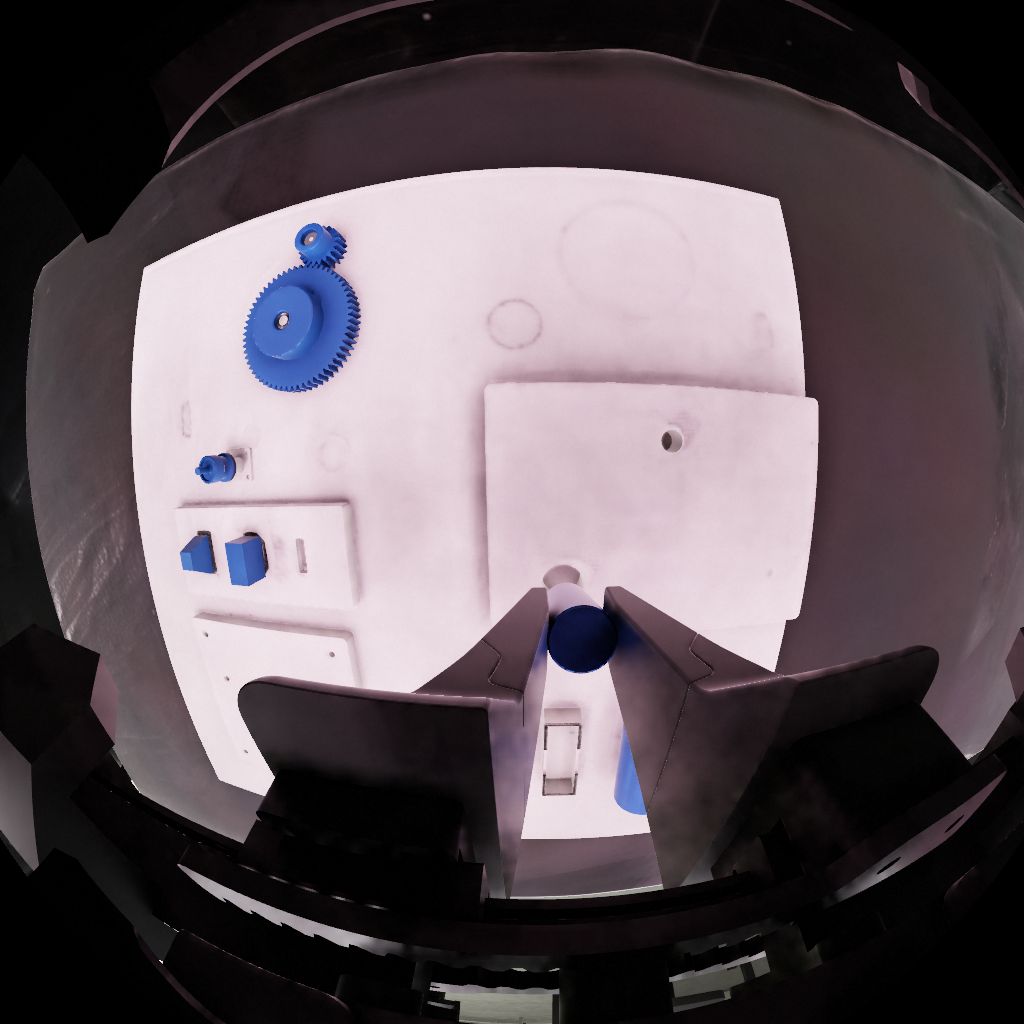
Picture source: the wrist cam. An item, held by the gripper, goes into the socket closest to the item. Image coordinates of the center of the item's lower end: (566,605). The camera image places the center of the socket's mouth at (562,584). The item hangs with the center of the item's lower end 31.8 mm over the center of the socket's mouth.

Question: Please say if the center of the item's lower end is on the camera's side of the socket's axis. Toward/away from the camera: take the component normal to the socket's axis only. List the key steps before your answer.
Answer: Leading end at (566,605), socket at (562,584)
Gap along the axis ≈ 31.8 mm
Pushed straight in, it lands at (560,576)
Its miss has a component of 8.6 px towards the camera
Scale that way ≈ 2.28 px/mm
Offset = 8.6 / 2.28 = 3.8 mm
Answer: yes

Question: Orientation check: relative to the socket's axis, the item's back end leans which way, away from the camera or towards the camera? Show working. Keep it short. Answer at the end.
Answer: If it were straight, the item would be seen about 23° from end-on
It's seen about 10° from end-on
Its back end leans 23 - 10 = 13° towards the camera, so its leading end points away from the camera
Answer: towards

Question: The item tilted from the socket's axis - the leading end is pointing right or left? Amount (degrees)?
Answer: left, 3°
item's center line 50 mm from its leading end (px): (582,640)
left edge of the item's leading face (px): (543,610)
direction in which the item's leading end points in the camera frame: [0.05, 0.07, 1.00]
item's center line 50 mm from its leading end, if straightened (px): (580,687)
